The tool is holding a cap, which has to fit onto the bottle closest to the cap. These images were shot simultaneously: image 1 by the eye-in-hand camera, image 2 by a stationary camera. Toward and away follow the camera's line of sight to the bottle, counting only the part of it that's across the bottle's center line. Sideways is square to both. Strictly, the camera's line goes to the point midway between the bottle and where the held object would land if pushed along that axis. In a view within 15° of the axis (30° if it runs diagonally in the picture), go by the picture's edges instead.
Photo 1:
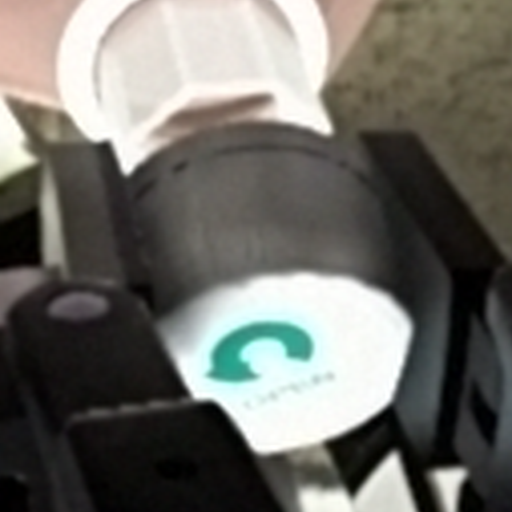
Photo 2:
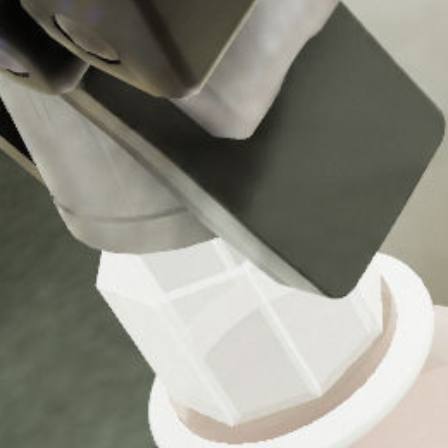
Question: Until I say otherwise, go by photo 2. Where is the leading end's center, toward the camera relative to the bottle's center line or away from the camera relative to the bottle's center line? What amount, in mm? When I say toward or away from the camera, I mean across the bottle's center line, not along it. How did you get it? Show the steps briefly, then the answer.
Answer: Photo 2: leading end at (209, 156), bottle at (205, 215)
Photo 1: leading end at (240, 224), bottle at (224, 171)
Let g be the gap along the axis, d the offset away from photo 2's camera, and s the offset to the right in photo 2
s ≈ 3.5 mm
In photo 2 it looks 4.9 mm out along the axis: 0.86 g + 0.51 d - 0.01 s = 4.9
In photo 1 it looks 0.0 mm across the axis (right is positive): 0.74 d - 0.67 s = 0.0
Solving: g = 3.9 mm, d = 3.2 mm
Final answer: away, 3.2 mm
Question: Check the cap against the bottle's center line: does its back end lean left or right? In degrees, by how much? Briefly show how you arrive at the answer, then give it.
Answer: Leading end at (209, 156)
10 mm back along its center line: (172, 75)
If it were straight, that would be at (162, 80)
The difference has a component of 10.7 px right
At about 10.24 px/mm, that's 10.7 / 10.24 = 1.0 mm
Its back end leans asin(1.0 / 10) = 6° that way, so its leading end points left
Final answer: right, 6 deg
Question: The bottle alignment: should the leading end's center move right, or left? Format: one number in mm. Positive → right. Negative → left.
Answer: -3.5
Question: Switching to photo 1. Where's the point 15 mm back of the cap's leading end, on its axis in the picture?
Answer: (260, 328)
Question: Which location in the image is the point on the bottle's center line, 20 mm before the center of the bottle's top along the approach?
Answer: (261, 295)
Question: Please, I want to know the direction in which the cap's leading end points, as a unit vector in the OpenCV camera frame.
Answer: [-0.01, -0.65, 0.76]
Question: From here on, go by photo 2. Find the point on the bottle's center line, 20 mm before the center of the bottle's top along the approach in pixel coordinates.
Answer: (108, 61)
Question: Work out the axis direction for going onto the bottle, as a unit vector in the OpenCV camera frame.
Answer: [0.38, 0.76, 0.53]
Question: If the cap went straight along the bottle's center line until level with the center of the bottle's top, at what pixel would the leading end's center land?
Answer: (226, 184)
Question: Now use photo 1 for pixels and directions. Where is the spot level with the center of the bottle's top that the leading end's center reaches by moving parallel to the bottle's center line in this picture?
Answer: (234, 201)
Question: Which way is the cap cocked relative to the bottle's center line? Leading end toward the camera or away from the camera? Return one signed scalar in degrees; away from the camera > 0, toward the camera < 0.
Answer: -4
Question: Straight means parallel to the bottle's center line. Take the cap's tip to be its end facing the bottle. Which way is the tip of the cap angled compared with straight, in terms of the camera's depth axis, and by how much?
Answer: Toward the camera, 4°
